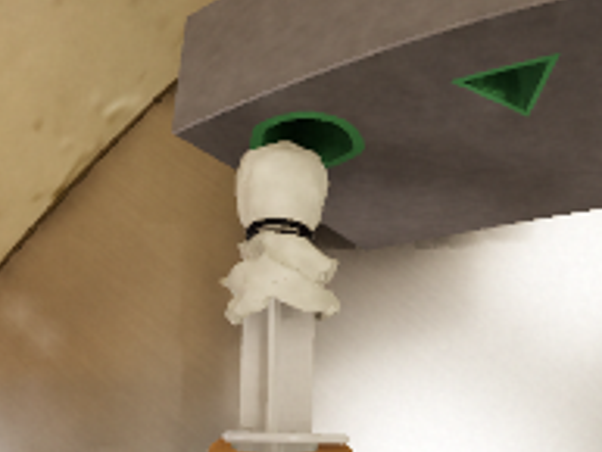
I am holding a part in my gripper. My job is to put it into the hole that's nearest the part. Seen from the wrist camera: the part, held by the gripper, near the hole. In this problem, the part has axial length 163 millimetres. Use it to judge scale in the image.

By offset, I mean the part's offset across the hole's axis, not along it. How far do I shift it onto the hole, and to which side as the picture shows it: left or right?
5 mm to the right
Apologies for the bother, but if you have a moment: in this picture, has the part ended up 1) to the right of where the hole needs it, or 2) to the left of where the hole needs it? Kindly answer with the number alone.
2
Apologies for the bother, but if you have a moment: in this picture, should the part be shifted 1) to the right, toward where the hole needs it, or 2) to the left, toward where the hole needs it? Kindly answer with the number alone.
1
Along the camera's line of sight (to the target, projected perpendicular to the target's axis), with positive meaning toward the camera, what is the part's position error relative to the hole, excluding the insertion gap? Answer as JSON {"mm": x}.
{"mm": 2}
